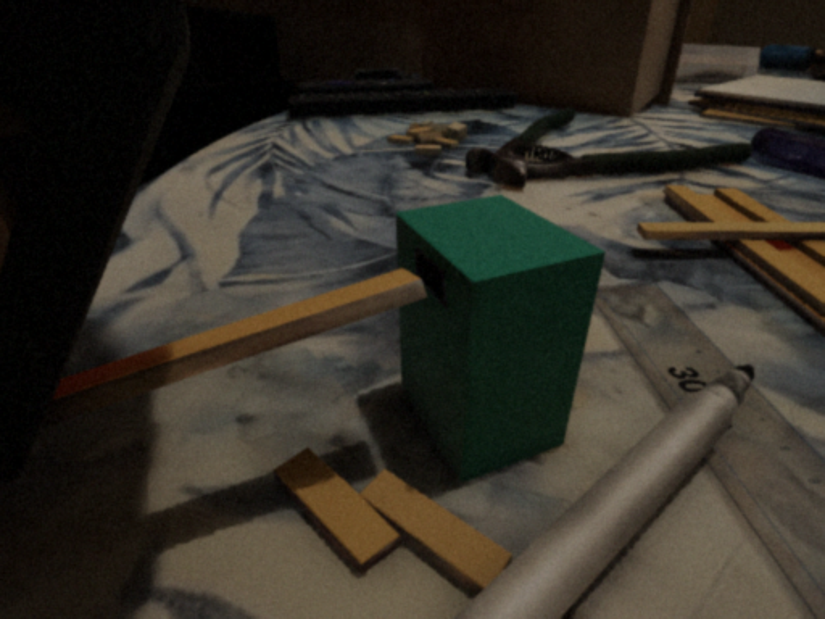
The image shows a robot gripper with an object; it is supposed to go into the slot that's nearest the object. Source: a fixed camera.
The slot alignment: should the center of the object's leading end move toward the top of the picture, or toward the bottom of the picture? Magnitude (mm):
up, 1 mm
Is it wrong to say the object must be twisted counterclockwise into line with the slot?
Yes
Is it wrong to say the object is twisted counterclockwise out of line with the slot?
No
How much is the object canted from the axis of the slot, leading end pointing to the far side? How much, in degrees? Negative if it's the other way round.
-2
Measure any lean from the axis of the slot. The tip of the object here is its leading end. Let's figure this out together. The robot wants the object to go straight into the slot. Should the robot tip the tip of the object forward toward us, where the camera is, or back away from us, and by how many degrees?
Back away from us, 2 degrees.
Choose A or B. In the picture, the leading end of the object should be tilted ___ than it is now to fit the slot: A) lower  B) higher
A
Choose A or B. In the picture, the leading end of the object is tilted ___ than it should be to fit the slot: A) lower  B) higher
B
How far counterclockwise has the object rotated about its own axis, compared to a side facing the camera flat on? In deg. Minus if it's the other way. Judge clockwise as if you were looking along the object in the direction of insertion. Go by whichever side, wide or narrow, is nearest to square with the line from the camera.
-20
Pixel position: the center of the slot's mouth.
[430, 275]
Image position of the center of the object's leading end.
[415, 281]
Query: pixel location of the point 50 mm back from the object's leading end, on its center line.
[170, 363]
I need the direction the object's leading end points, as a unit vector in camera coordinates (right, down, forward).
[0.90, -0.32, 0.29]
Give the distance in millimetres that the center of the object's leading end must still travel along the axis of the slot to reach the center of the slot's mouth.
4 mm
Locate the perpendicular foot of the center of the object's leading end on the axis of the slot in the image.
[411, 279]
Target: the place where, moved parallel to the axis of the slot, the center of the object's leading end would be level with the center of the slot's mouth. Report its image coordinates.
[433, 277]
